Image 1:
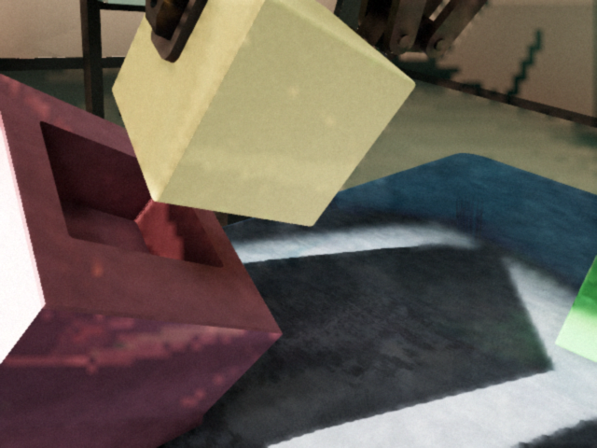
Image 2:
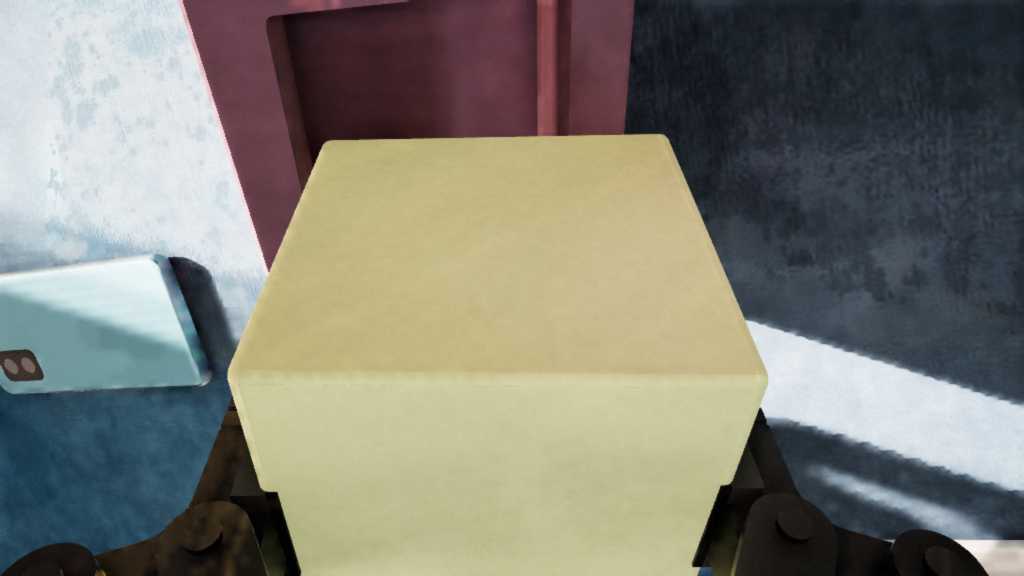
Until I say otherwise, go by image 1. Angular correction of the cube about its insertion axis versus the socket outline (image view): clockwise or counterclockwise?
counterclockwise
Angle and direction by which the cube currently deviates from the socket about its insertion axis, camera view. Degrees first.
3° clockwise
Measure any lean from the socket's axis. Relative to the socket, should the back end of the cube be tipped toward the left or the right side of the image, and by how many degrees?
Toward the right side, 7 degrees
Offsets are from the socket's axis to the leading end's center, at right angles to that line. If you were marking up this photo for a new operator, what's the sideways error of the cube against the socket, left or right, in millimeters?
Right, 16.3 mm
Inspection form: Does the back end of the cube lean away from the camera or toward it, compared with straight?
The back end leans 6° toward the camera.
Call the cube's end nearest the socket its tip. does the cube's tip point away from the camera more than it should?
yes
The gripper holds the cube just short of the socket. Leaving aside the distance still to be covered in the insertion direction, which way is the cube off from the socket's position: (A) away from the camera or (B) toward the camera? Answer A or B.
B
